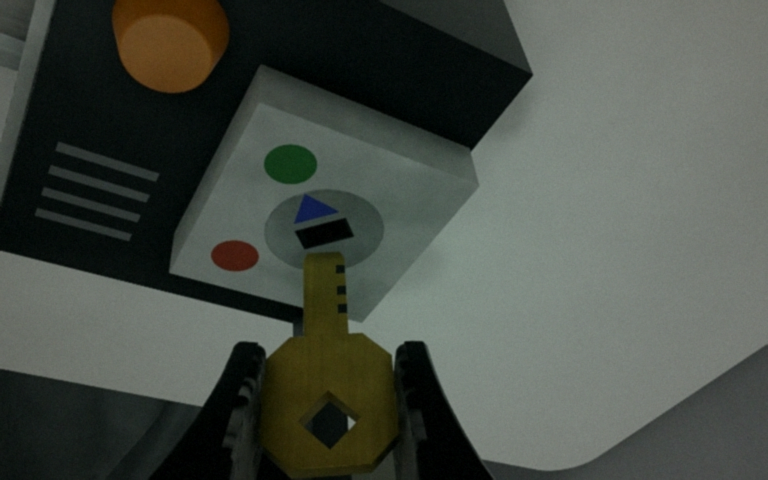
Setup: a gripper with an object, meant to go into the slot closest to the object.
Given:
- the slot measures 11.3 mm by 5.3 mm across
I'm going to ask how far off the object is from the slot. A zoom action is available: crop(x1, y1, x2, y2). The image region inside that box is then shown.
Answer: crop(190, 180, 400, 390)
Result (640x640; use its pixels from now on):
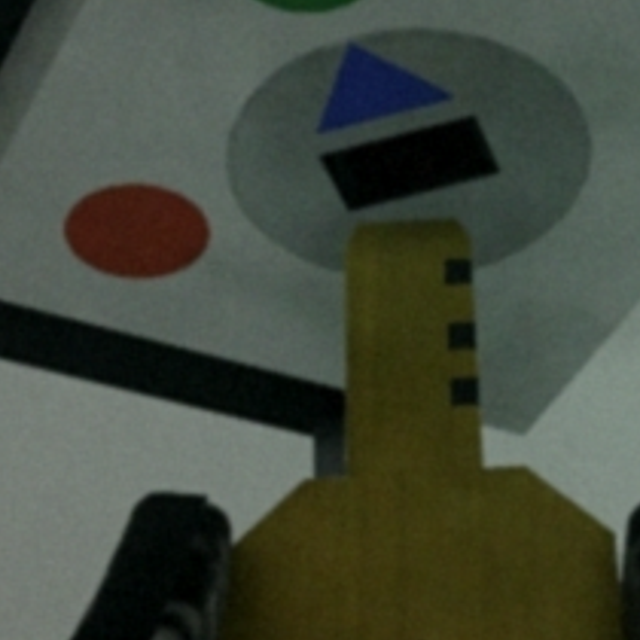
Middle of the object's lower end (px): (407, 225)
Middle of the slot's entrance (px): (410, 164)
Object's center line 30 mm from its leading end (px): (419, 560)
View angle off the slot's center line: 47°
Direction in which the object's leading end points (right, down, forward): [-0.08, -0.78, 0.62]
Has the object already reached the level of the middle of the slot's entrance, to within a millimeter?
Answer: No
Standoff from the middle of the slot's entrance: 7.4 mm
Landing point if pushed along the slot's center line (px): (403, 158)
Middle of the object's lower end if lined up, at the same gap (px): (414, 231)
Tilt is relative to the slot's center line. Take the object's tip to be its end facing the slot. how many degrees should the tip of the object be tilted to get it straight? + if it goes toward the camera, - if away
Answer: -5°
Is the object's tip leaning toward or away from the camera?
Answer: It's leaning toward the camera.
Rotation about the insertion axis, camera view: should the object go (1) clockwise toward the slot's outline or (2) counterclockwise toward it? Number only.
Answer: 2
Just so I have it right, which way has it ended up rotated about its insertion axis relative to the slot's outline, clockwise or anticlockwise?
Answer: Clockwise
